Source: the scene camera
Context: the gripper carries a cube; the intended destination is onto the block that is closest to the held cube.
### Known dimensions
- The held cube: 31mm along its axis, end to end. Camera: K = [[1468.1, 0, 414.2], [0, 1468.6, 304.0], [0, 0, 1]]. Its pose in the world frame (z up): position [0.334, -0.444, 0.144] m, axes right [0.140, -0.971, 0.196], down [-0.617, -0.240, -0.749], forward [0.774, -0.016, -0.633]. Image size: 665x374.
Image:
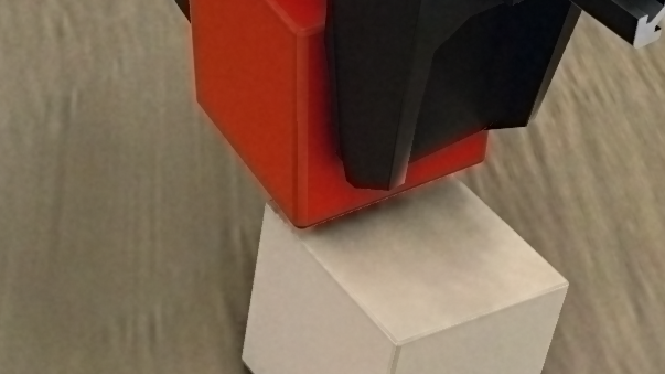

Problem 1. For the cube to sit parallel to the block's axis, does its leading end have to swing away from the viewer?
No
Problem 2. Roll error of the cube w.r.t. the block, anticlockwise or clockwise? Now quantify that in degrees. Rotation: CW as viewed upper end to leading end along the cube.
Clockwise, 4°
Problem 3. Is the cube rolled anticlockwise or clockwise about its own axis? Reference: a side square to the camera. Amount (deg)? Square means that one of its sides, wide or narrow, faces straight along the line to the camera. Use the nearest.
Anticlockwise, 31°
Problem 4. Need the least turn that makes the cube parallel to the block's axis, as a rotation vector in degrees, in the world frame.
[7, 8, 0]
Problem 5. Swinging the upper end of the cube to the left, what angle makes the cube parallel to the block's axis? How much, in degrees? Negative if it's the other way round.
-7
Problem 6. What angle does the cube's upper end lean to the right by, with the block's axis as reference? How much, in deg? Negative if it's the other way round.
-7
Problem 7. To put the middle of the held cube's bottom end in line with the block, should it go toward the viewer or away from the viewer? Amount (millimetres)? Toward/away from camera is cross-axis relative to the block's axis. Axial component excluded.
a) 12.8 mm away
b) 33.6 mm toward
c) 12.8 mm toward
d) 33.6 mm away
c
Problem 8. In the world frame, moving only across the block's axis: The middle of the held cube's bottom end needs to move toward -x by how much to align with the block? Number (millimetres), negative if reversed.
12.3
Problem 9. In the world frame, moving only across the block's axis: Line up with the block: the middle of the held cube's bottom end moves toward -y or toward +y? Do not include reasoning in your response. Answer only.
-y
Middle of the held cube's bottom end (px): [339, 131]
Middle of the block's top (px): [417, 240]
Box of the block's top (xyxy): [262, 152, 573, 344]
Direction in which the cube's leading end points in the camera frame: [-0.05, 0.68, 0.73]
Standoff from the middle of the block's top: 5.3 mm
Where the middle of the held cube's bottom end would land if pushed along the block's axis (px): [332, 163]
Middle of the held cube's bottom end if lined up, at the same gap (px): [425, 208]
